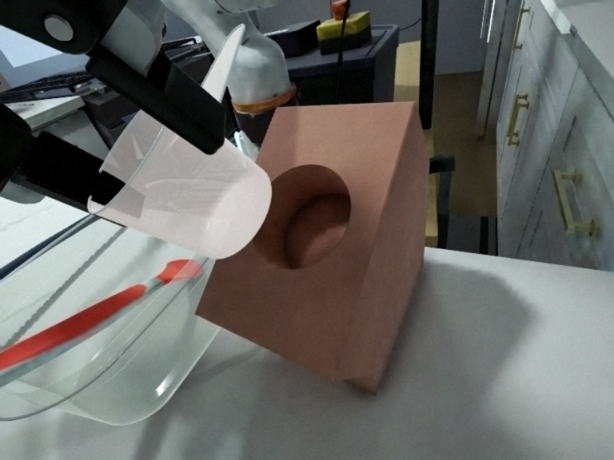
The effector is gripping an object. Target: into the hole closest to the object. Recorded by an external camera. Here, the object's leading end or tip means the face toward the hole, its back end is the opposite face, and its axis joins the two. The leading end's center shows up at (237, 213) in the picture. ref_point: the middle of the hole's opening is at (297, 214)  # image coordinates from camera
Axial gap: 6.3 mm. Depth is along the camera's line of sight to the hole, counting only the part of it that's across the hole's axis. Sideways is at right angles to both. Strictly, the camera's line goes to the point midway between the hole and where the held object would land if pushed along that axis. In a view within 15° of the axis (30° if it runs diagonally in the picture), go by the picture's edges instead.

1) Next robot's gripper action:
Swing the object's back end 13° closer to the camera, pivoting on its leading end. Move the object 14.1 mm up in the image and 22.3 mm closer to the camera. Then push it straight in.
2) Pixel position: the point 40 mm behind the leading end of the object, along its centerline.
(151, 162)
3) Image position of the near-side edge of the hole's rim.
(339, 240)
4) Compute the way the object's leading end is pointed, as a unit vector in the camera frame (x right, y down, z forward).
[0.60, 0.41, 0.68]
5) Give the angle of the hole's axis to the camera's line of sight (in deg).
37°
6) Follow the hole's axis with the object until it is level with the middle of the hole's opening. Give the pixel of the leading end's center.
(246, 219)
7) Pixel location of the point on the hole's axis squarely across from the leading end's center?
(289, 208)
